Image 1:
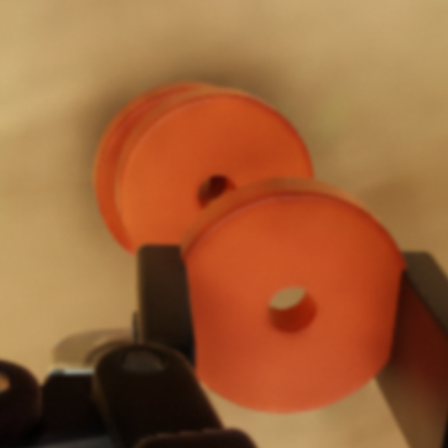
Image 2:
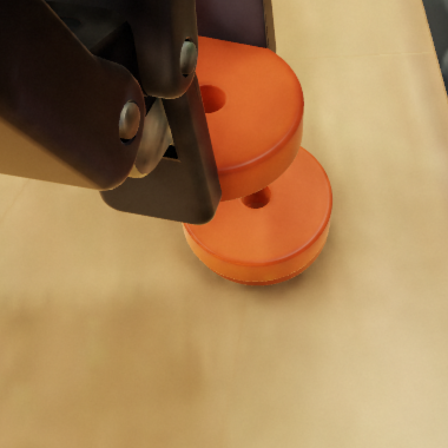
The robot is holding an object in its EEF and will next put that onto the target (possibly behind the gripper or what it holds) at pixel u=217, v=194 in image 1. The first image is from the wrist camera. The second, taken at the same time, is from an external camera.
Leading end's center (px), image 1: [280, 285]
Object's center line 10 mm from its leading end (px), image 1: [289, 308]
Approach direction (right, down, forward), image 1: [-0.06, -0.35, 0.94]
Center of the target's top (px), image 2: [256, 195]
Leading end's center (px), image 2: [212, 132]
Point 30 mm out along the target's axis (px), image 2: [253, 120]
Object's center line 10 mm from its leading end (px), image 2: [208, 98]
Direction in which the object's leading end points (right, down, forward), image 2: [-0.05, 0.61, 0.79]
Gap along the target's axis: 30 mm
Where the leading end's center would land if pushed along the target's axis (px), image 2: [220, 206]
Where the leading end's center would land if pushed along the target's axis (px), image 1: [242, 231]
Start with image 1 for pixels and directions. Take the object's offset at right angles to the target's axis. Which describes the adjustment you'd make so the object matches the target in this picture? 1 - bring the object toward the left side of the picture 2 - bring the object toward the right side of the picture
1
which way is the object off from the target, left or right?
right
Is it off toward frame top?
No
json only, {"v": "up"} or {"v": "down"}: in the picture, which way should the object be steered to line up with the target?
{"v": "up"}
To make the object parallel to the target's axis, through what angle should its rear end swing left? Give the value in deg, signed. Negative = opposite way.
-5
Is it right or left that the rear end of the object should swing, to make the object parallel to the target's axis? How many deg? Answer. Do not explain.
5° right
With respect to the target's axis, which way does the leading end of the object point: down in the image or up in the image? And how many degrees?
1° up
